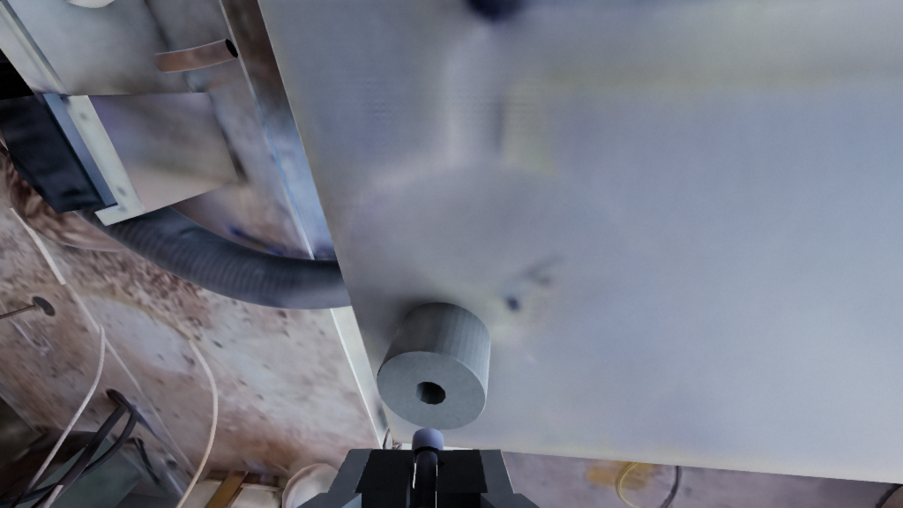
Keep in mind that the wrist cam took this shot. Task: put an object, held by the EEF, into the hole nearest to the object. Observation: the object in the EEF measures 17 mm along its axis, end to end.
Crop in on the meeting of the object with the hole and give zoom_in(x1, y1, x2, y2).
zoom_in(300, 308, 500, 508)
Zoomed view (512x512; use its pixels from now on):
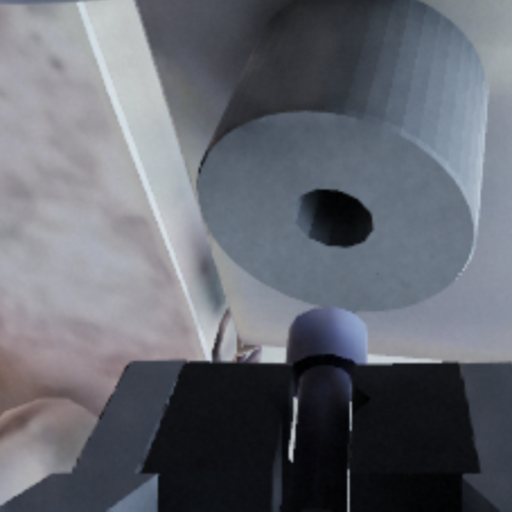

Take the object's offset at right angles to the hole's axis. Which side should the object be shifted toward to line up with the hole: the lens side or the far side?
the far side

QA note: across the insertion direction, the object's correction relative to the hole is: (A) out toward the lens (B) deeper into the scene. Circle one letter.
B

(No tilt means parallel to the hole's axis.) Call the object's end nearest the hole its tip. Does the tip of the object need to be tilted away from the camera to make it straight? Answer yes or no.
no

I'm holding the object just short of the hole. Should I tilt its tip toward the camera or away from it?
Toward the camera.

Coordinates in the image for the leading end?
(328, 333)

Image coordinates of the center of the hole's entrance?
(332, 218)

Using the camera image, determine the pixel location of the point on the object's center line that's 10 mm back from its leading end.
(322, 438)

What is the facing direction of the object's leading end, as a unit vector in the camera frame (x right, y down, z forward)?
[-0.01, -0.43, 0.90]

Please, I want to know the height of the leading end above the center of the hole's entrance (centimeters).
1.5

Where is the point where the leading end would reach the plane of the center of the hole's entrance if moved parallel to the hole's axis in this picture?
(357, 209)

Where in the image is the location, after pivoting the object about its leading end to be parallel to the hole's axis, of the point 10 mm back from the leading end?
(303, 438)

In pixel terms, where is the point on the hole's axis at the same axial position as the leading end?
(300, 342)
